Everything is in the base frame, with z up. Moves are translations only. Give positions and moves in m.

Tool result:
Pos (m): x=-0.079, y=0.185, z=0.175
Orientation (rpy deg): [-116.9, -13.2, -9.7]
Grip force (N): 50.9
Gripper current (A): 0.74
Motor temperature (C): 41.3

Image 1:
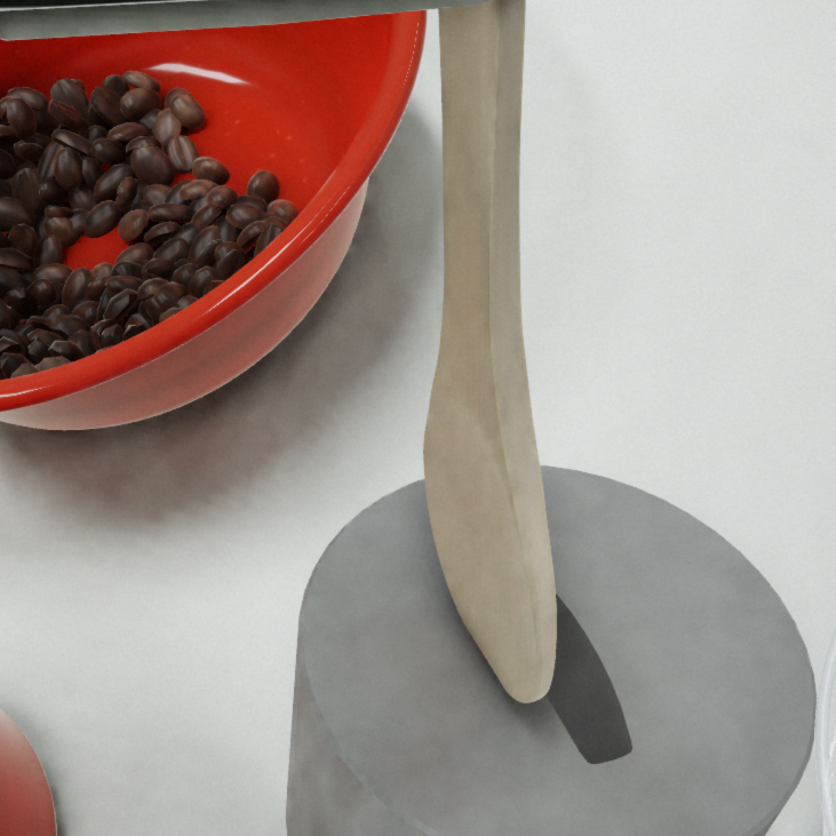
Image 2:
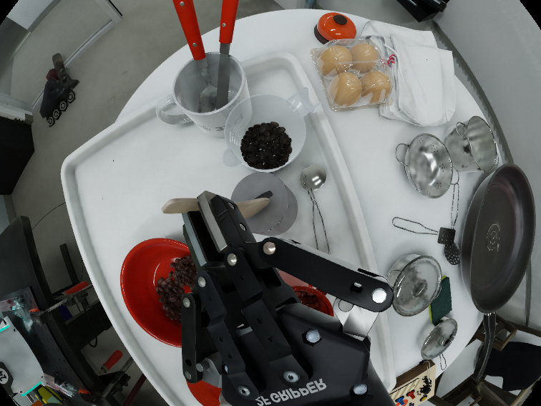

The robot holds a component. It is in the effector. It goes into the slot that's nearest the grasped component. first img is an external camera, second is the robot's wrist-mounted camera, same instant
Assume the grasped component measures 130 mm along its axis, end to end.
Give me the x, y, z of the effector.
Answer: x=-0.079, y=0.185, z=0.175
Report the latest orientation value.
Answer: [-116.9, -13.2, -9.7]
